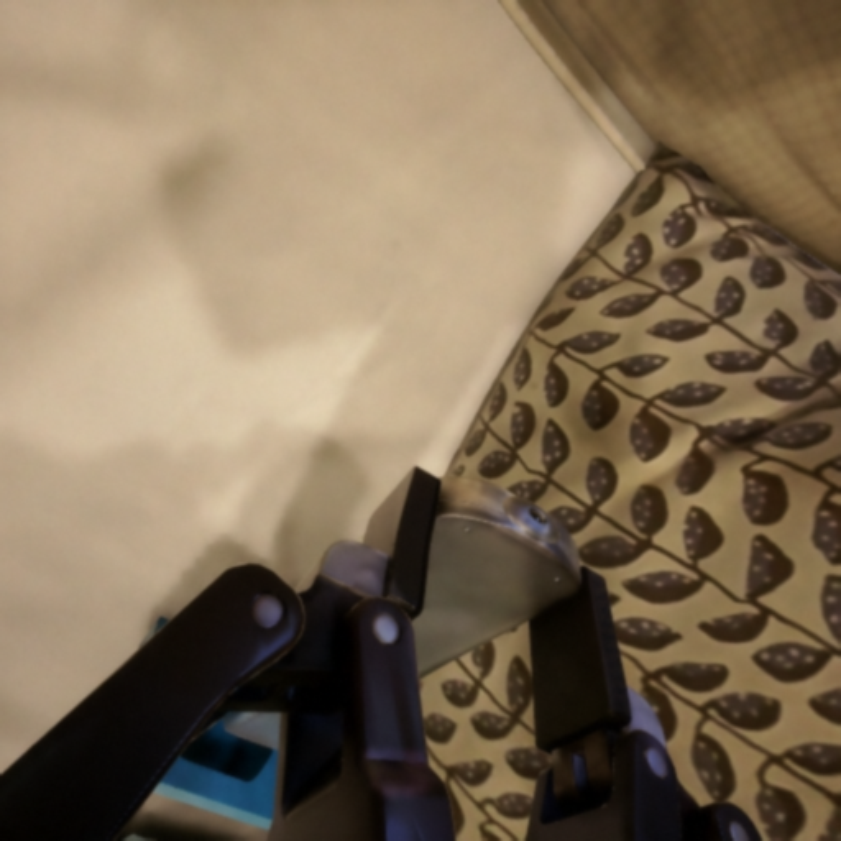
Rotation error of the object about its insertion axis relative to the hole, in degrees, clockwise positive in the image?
+1.6
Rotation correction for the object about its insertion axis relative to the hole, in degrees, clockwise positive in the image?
-1.6
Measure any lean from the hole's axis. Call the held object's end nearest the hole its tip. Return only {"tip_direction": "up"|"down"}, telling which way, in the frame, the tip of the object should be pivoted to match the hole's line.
{"tip_direction": "up"}
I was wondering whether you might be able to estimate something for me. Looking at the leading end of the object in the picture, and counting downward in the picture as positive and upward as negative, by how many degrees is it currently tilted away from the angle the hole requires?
+12.3°
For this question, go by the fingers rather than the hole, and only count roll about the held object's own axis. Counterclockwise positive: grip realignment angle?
-2.6°
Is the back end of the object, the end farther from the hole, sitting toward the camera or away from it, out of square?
Toward the camera
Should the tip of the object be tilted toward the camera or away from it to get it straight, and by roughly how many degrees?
Toward the camera, 8.3°
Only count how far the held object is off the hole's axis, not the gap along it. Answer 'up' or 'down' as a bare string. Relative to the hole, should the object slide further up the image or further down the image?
down
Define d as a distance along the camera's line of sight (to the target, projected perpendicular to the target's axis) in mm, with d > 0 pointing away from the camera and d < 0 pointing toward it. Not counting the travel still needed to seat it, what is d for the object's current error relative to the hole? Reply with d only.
9.2
